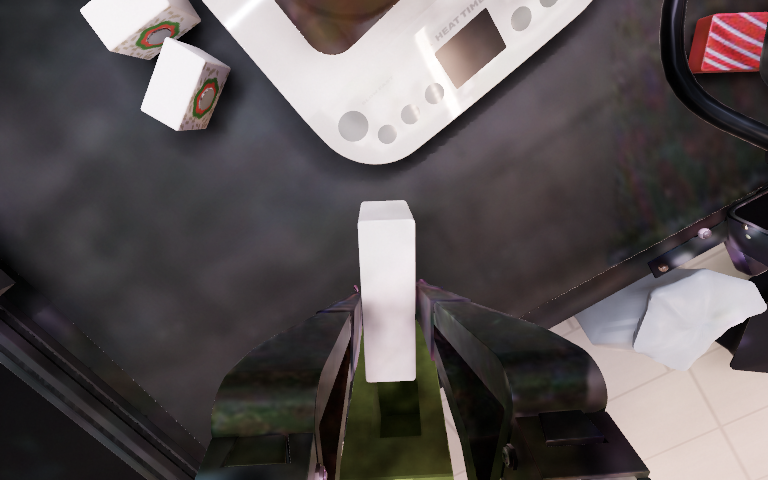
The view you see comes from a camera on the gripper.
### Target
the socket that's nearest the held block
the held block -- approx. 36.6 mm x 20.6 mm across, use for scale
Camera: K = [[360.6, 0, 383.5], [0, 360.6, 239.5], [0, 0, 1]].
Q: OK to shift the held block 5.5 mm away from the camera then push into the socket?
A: Not yet. That move goes the wrong way. Swing the held block's rear end 5° left, pivoting on its leading end. Twist it 4° clockwise, as seen from its rear end. Move the held block 5.5 mm towards the camera. Then guide it straight in.
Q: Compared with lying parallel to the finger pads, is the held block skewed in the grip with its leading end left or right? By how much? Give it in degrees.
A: Right, 1°
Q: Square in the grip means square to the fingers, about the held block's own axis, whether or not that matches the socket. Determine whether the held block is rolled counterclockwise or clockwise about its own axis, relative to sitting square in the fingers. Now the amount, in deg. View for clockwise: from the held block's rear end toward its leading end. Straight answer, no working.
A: Clockwise, 2°
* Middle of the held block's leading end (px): [389, 355]
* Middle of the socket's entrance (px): [395, 403]
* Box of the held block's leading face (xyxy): [365, 333, 416, 383]
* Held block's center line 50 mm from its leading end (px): [386, 252]
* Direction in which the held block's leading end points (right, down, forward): [0.03, 0.96, 0.29]
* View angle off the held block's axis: 55°
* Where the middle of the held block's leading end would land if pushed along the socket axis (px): [394, 394]
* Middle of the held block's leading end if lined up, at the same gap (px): [390, 363]
